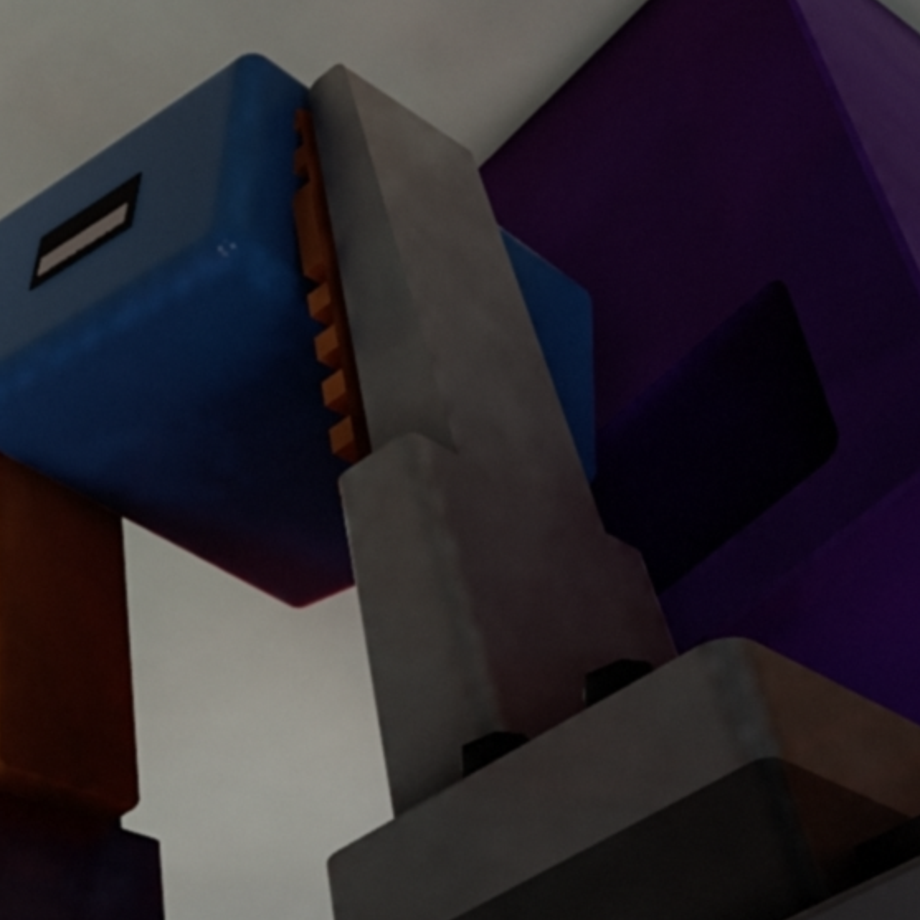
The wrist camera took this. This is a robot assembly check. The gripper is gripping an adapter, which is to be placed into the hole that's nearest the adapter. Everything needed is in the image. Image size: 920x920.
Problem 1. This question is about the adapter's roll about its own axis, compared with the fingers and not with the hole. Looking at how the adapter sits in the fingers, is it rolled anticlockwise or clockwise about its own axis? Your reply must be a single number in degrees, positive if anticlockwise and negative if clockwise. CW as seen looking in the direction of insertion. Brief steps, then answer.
Across its leading end, its midline runs from [450, 557] to [456, 374]
Square in the fingers, that would run from [465, 549] to [442, 383]
So it's rolled about 11° clockwise
=> -11
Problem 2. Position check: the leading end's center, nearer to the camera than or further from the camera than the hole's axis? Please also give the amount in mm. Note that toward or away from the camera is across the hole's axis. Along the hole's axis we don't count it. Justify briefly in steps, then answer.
Leading end at [453, 462], hole at [652, 486]
Gap along the axis ≈ 12.4 mm
Pushed straight in, it lands at [553, 521]
Its miss has a component of 69.0 px further from the camera
Scale that way ≈ 6.16 px/mm
Offset = 69.0 / 6.16 = 11.2 mm
=> 11.2 mm further
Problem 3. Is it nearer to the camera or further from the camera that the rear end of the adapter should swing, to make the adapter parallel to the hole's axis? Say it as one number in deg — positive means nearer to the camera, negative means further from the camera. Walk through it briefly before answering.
If it were straight, the adapter would be seen about 61° from end-on
It's seen about 52° from end-on
Its rear end leans 61 - 52 = 9° nearer to the camera, so its leading end points further from the camera
=> -9
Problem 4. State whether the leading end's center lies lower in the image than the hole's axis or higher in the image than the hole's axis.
lower
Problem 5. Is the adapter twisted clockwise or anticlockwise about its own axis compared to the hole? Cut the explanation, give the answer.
clockwise
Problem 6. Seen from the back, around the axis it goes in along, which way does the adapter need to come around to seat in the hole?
Counterclockwise
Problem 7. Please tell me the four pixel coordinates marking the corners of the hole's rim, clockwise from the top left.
[497, 517], [781, 271], [843, 448], [521, 705]
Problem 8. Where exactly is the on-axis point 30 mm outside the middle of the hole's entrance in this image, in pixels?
[394, 328]
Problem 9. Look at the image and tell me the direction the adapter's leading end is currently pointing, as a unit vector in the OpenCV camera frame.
[0.71, 0.51, 0.49]
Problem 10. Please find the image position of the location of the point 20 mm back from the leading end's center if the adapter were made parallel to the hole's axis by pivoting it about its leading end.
[281, 362]
